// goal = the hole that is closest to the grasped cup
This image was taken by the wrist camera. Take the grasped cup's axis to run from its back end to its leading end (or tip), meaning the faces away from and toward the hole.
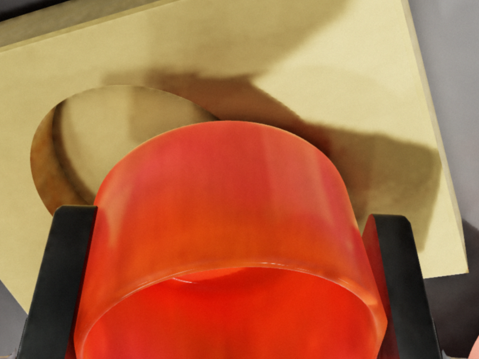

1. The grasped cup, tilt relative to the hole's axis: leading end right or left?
left
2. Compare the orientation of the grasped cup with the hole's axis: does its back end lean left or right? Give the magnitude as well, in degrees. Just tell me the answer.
right, 16°
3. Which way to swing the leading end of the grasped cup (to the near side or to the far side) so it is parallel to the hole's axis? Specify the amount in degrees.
far side, 1°
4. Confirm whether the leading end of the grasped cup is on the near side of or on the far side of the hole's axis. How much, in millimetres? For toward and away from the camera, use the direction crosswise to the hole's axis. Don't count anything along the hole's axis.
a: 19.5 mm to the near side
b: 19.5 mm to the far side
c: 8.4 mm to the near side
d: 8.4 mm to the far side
c
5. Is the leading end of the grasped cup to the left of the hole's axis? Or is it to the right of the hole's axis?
right
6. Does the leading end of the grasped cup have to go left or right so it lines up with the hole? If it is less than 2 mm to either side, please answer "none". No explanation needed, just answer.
left
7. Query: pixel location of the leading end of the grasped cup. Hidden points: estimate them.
(222, 209)
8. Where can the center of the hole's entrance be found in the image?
(147, 189)
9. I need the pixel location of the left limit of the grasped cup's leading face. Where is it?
(99, 189)
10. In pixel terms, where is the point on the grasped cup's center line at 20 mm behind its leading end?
(228, 289)
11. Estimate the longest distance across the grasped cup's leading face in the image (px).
244 px
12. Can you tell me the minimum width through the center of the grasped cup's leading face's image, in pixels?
166 px
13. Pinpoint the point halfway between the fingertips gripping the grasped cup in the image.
(232, 227)
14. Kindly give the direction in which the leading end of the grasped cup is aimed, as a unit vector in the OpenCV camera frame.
[-0.10, -0.66, 0.74]
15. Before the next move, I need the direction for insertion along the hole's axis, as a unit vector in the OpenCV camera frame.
[0.15, -0.58, 0.80]
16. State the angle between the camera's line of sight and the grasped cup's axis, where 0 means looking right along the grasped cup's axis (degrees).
47°
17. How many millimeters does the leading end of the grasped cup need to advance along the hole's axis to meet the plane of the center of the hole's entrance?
6.6 mm
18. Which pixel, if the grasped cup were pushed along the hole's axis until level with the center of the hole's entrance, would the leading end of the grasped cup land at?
(228, 188)
